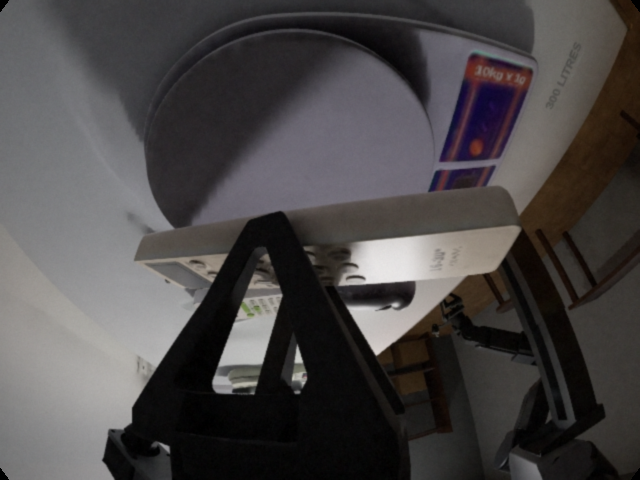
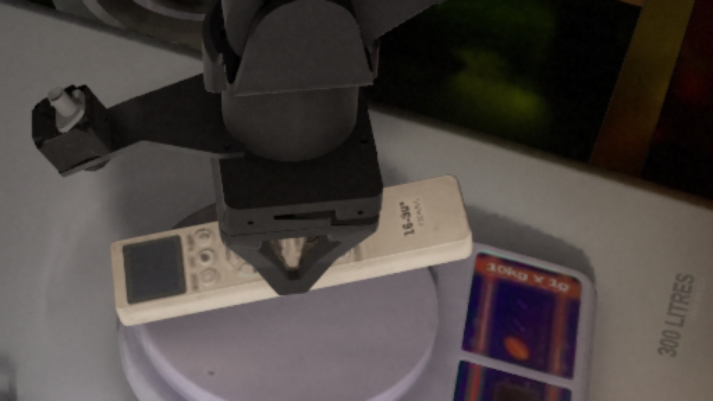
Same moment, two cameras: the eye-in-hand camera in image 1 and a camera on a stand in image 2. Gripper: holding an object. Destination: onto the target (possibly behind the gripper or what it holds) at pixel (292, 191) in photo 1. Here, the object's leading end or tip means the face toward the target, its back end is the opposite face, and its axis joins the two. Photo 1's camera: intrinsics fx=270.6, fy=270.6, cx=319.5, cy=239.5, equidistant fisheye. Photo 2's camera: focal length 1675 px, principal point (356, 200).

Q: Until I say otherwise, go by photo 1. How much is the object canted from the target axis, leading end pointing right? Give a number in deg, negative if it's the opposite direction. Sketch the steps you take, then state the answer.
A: Leading end at (296, 232)
10 mm back along its center line: (294, 254)
If it were straight, that would be at (298, 251)
The difference has a component of 4.3 px left
At about 2.47 px/mm, that's 4.3 / 2.47 = 1.7 mm
Its back end leans asin(1.7 / 10) = 10° that way, so its leading end points right
Answer: 10
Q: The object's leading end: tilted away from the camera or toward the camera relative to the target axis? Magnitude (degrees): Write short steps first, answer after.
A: Leading end at (296, 232)
10 mm back along its center line: (294, 254)
If it were straight, that would be at (298, 251)
The difference has a component of 2.6 px away from the camera
At about 1.46 px/mm, that's 2.6 / 1.46 = 1.8 mm
Its back end leans asin(1.8 / 10) = 10° that way, so its leading end points toward the camera
Answer: Toward, 10°
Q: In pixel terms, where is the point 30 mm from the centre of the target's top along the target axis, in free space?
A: (296, 239)
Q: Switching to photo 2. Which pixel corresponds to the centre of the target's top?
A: (290, 295)
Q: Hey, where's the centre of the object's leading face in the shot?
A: (293, 262)
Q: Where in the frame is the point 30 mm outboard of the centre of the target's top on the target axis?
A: (294, 252)
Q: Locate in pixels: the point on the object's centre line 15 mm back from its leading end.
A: (289, 243)
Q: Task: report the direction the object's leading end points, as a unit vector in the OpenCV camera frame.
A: [0.11, 0.60, 0.79]
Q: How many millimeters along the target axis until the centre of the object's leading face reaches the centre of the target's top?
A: 25.3 mm
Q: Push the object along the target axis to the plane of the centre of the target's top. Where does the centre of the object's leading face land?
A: (290, 298)
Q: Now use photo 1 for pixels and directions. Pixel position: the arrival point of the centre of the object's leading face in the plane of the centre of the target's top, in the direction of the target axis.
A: (293, 193)
